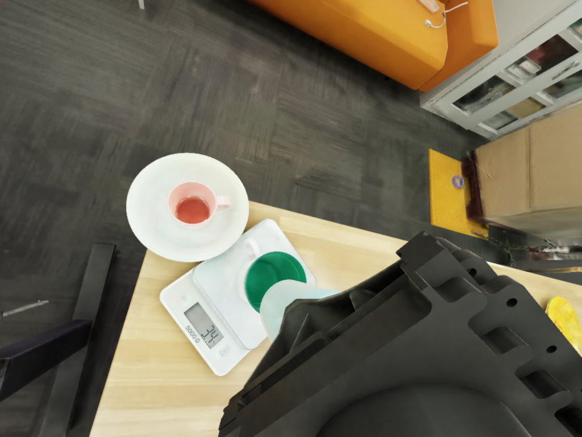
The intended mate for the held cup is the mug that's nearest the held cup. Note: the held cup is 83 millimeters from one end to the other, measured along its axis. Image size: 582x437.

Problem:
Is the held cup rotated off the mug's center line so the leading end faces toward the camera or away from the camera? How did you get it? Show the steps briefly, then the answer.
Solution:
Leading end at (285, 306)
10 mm back along its center line: (289, 309)
If it were straight, that would be at (288, 307)
The difference has a component of 1.2 px away from the camera
At about 0.94 px/mm, that's 1.2 / 0.94 = 1.3 mm
Its rear end leans asin(1.3 / 10) = 7° that way, so its leading end points toward the camera
=> Toward
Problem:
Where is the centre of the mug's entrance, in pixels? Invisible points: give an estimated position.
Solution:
(277, 283)
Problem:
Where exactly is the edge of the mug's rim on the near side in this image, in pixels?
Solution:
(248, 276)
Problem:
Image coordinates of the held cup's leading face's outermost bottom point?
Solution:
(276, 333)
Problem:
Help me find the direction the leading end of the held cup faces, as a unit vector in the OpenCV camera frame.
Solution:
[-0.44, 0.00, 0.90]
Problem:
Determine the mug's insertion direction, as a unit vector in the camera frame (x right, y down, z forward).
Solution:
[-0.37, 0.21, 0.90]
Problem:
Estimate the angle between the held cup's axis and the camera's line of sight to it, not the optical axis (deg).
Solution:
32°
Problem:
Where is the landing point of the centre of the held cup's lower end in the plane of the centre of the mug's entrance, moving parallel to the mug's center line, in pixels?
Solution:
(276, 303)
